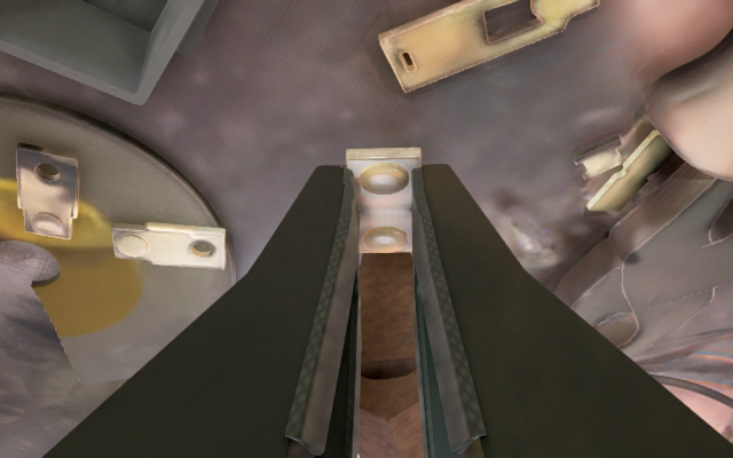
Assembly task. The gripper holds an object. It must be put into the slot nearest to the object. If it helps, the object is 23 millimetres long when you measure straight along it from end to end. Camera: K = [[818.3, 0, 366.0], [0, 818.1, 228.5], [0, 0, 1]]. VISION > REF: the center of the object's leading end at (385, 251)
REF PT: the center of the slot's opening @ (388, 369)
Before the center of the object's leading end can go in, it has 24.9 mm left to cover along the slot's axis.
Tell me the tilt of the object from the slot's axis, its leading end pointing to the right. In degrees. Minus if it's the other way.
-6
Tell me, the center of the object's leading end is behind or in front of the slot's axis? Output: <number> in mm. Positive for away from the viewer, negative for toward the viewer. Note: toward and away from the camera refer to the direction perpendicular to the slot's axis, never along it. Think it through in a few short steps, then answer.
Leading end at (385, 251), slot at (388, 369)
Gap along the axis ≈ 24.9 mm
Pushed straight in, it lands at (410, 347)
Its miss has a component of 14.5 px away from the viewer
Scale that way ≈ 4.74 px/mm
Offset = 14.5 / 4.74 = 3.1 mm
Answer: 3.1
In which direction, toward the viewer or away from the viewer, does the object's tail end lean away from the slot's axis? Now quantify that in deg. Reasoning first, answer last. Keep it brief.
If it were straight, the object would be seen about 44° from end-on
It's seen about 32° from end-on
Its tail end leans 44 - 32 = 12° toward the viewer, so its leading end points away from the viewer
Answer: Toward, 12°
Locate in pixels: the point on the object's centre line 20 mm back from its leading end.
(384, 171)
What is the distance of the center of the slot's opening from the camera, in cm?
14.2 cm
